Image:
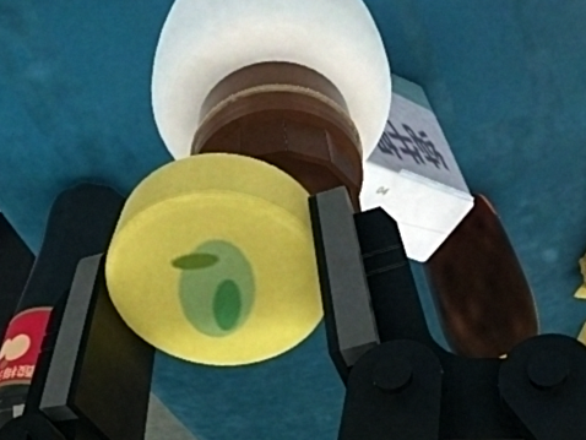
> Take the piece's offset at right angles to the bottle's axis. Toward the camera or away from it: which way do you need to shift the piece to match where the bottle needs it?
Away
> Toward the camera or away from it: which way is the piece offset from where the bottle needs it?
Toward
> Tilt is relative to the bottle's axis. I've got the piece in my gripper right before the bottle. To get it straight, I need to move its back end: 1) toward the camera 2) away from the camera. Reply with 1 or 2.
2
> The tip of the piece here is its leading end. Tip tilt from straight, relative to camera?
6° away from the camera.
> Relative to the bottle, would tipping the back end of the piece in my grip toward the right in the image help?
Yes
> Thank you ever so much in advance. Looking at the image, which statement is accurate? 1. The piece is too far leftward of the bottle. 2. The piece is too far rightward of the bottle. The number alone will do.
1
